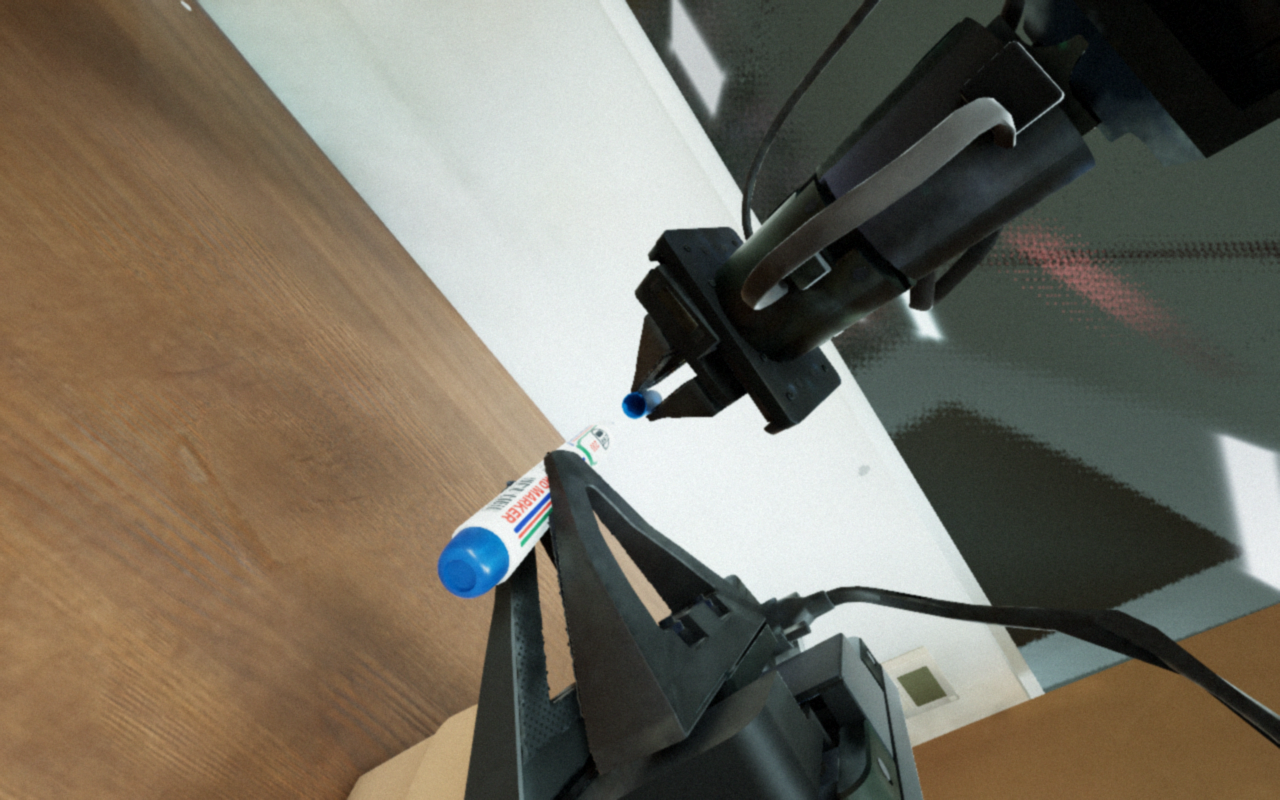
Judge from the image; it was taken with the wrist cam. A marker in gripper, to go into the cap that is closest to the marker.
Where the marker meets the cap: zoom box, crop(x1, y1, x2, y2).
crop(570, 360, 670, 460)
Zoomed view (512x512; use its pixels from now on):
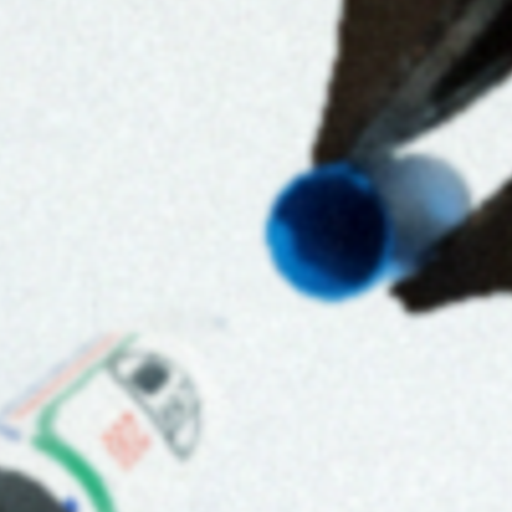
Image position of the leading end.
(217, 328)
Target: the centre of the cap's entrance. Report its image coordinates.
(329, 234)
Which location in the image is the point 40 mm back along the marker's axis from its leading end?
(97, 446)
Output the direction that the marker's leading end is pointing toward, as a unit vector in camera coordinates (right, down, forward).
[0.18, -0.19, 0.97]
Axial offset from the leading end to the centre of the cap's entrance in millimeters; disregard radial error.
26 mm
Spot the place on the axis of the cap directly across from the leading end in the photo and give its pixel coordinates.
(248, 257)
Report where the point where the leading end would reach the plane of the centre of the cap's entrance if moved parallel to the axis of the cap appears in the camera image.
(301, 298)
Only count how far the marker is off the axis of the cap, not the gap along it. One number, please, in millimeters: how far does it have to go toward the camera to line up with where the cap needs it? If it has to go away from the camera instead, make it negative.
+5 mm
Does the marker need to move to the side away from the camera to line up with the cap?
No
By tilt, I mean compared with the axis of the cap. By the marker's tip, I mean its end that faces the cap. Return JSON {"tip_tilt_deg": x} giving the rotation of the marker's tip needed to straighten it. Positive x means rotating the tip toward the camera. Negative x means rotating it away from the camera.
{"tip_tilt_deg": 5}
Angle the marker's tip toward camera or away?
toward
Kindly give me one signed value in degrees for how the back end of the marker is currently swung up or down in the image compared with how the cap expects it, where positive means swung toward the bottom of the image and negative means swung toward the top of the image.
+8°
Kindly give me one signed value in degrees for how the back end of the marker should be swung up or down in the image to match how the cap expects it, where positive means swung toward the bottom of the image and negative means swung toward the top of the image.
-8°
